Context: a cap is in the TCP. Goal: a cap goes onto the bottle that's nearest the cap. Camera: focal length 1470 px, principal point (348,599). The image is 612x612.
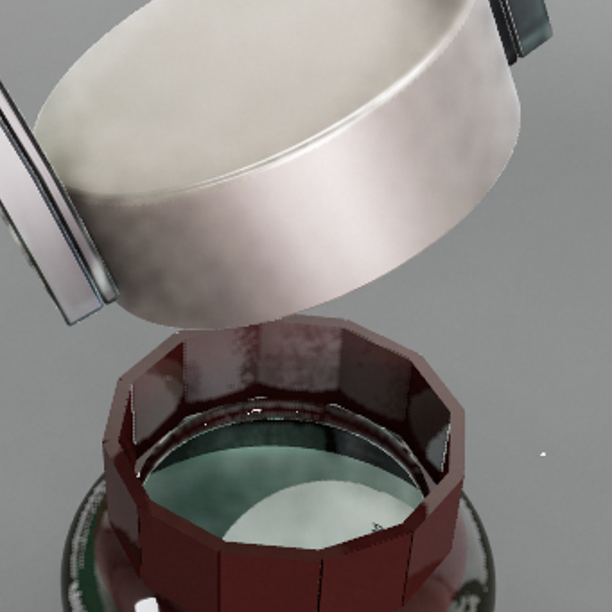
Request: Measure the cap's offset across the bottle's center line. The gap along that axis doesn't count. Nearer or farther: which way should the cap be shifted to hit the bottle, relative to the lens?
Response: Nearer
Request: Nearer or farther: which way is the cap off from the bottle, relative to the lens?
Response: Farther
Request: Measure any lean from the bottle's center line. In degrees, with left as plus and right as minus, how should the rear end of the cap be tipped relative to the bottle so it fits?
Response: -25°
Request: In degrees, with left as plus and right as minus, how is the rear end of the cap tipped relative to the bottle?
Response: +25°
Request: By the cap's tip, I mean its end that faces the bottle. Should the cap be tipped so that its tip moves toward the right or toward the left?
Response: Its tip should move toward the left.
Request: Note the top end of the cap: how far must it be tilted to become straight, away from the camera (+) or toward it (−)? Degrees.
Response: -3°
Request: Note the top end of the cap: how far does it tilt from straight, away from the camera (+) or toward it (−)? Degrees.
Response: 3°
